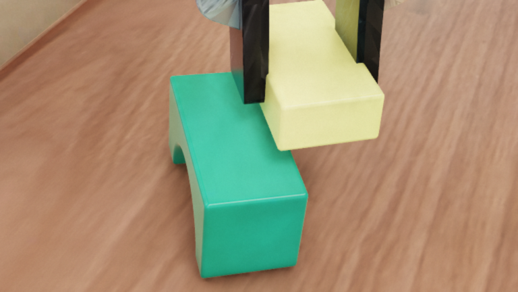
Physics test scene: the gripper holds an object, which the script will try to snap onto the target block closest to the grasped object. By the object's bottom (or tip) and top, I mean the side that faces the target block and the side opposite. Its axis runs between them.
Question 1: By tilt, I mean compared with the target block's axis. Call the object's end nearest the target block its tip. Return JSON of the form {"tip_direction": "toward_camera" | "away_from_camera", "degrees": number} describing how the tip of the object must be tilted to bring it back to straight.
{"tip_direction": "away_from_camera", "degrees": 4}
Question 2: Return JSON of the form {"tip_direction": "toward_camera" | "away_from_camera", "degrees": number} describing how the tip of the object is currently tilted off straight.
{"tip_direction": "toward_camera", "degrees": 4}
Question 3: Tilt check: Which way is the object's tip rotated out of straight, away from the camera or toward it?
The tip is rotated 4° toward the camera.
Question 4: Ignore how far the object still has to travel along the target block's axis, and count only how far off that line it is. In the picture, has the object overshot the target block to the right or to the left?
It has overshot to the right.
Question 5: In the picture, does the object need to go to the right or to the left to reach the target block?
It needs to go to the left.
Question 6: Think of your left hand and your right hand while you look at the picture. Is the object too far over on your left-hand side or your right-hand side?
It's too far over on the right-hand side.
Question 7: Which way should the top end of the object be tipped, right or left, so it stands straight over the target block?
It should be tipped right.
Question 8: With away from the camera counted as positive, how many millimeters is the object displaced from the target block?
16 mm
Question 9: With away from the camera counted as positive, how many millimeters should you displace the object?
-16 mm
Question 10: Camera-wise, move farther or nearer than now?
Nearer
